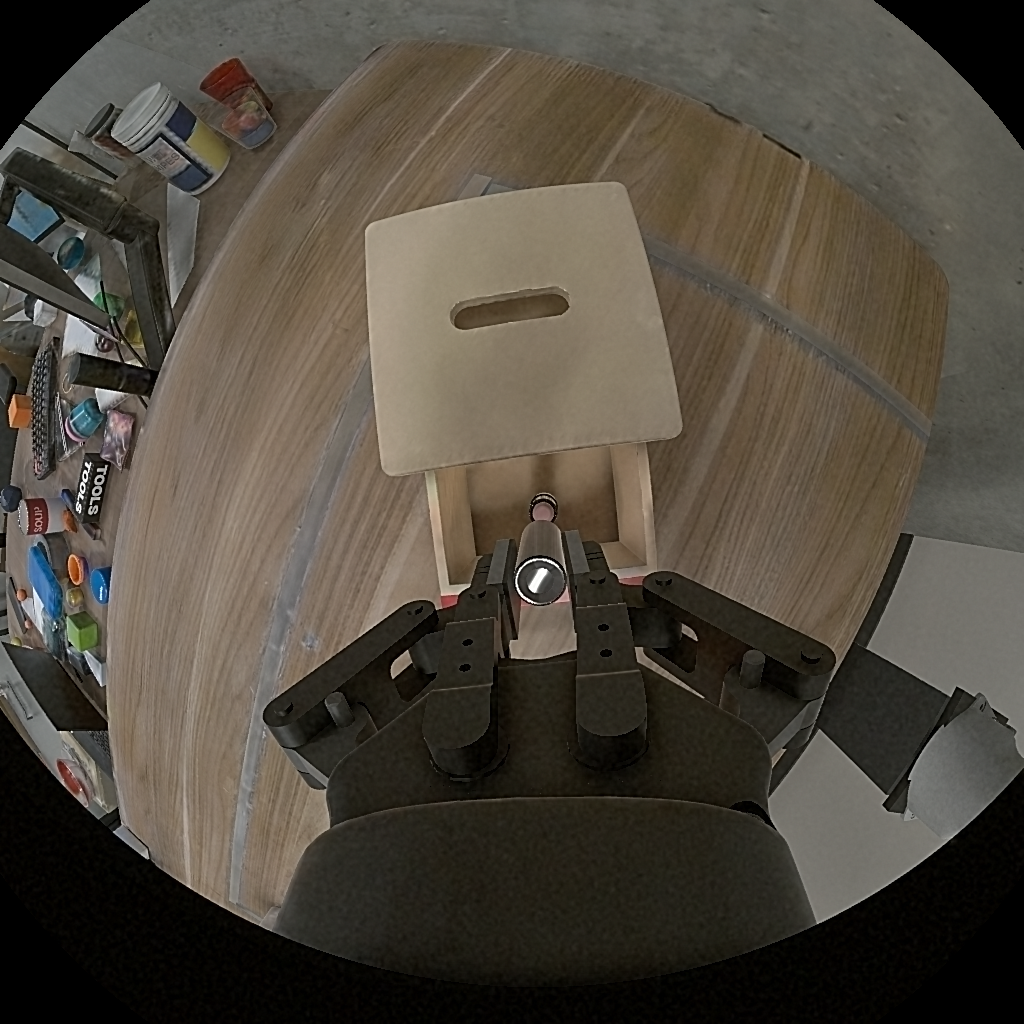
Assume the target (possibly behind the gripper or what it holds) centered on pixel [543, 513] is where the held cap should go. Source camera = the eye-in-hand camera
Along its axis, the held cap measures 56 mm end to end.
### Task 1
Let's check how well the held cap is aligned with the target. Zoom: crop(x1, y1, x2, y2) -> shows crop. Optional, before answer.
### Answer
crop(490, 480, 590, 580)
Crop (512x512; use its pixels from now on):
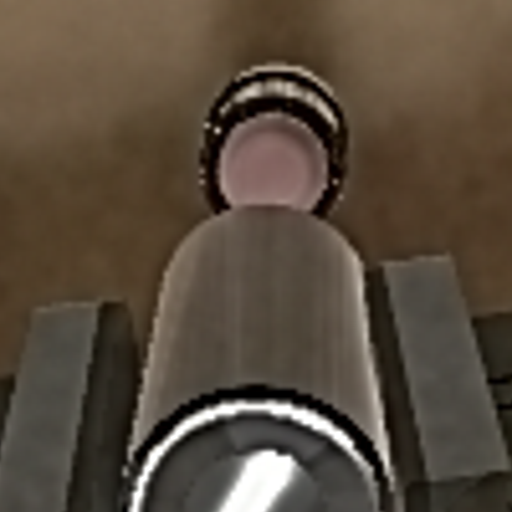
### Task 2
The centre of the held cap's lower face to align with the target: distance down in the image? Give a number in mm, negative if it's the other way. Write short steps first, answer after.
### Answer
Leading end at [264, 304], target at [272, 172]
Gap along the axis ≈ 34.8 mm
Pushed straight on, it lands at [271, 262]
Its miss has a component of 90.3 px down in the image
Scale that way ≈ 9.5 px/mm
Offset = 90.3 / 9.5 = 9.5 mm
=> -9.5
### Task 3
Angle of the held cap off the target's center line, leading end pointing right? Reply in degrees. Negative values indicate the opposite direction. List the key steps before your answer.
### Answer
Leading end at [264, 304]
50 mm back along its center line: [258, 490]
If it were straight, that would be at [250, 399]
The difference has a component of 9.2 px right
At about 14.85 px/mm, that's 9.2 / 14.85 = 0.6 mm
Its tail end leans asin(0.6 / 50) = 1° that way, so its leading end points left
=> -1
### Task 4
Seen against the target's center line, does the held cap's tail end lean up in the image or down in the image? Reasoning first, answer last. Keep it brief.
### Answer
Leading end at [264, 304]
50 mm back along its center line: [258, 490]
If it were straight, that would be at [250, 399]
The difference has a component of 91.7 px down in the image
At about 14.55 px/mm, that's 91.7 / 14.55 = 6.3 mm
Its tail end leans asin(6.3 / 50) = 7° that way, so its leading end points up in the image
=> down
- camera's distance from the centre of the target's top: 23.2 cm
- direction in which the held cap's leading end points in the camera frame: [0.07, -0.19, 0.98]
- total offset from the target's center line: 9.5 mm
